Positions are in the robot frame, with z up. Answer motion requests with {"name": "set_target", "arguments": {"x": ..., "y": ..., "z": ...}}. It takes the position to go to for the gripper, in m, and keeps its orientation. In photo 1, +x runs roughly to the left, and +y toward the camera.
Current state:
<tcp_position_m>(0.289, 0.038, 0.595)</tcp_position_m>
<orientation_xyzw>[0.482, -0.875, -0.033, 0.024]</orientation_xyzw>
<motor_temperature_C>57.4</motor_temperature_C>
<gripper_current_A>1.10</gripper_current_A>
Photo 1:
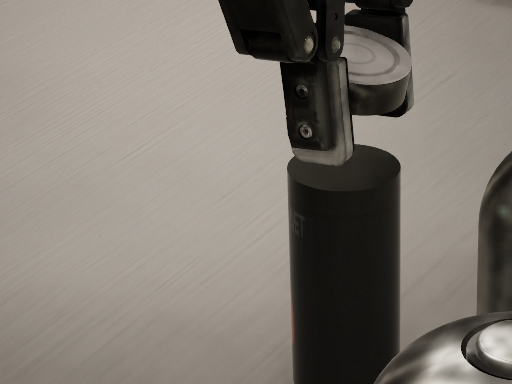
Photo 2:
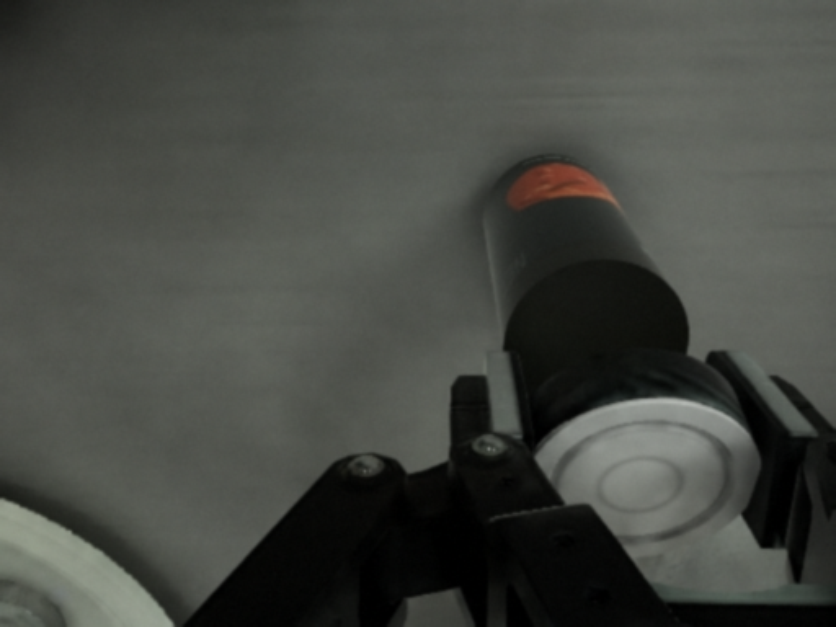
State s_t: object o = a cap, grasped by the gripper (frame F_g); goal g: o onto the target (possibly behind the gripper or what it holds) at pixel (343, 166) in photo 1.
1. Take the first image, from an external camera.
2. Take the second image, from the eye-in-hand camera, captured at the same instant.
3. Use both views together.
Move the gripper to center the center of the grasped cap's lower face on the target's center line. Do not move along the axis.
{"name": "set_target", "arguments": {"x": 0.291, "y": 0.037, "z": 0.595}}
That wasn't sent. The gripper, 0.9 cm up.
{"name": "set_target", "arguments": {"x": 0.289, "y": 0.038, "z": 0.604}}
